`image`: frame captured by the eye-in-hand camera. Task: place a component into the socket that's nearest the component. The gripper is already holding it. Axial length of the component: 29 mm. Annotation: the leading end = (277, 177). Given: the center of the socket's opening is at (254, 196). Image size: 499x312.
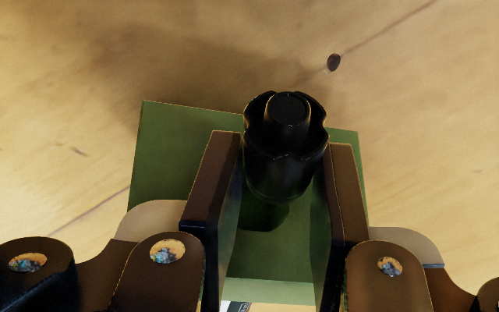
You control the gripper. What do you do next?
Swing the component's back end 13 degrees right and 3 degrees toward the bottom of the picture, pivoting on its leading end. Move the component 2.1 mm left. Then slide it straight in.
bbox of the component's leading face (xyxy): [246, 150, 308, 205]
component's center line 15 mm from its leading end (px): (282, 144)
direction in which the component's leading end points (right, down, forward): [-0.03, 0.52, 0.85]
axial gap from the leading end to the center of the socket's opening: 13.6 mm
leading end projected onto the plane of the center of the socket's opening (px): (262, 197)
